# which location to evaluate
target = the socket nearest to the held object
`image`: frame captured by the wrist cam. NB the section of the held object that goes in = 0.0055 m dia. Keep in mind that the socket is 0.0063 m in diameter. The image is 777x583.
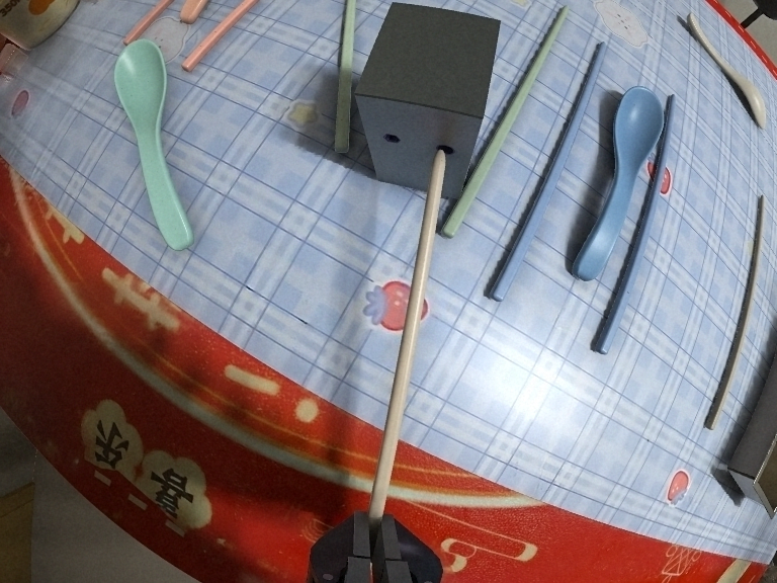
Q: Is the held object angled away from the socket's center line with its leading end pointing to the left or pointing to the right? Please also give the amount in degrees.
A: Left, 5 degrees
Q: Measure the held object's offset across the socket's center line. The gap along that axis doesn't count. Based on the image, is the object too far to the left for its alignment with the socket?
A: Yes
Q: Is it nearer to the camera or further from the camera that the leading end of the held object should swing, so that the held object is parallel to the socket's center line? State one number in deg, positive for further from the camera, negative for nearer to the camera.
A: +7
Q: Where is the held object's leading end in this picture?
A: (441,149)
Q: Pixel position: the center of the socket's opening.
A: (445,149)
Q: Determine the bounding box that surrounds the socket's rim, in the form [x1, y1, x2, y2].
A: [437, 145, 453, 153]
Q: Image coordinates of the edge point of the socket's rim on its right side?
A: (453,151)
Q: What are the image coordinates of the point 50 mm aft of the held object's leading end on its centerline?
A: (420,274)
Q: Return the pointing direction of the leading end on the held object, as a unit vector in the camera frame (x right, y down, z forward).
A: [0.17, -0.98, -0.04]
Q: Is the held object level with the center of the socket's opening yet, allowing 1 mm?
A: Yes
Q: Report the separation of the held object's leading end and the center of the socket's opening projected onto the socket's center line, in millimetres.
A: 0.3 mm
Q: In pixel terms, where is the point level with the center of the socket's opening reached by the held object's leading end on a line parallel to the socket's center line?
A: (441,149)
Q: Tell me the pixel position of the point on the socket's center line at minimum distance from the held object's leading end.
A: (445,150)
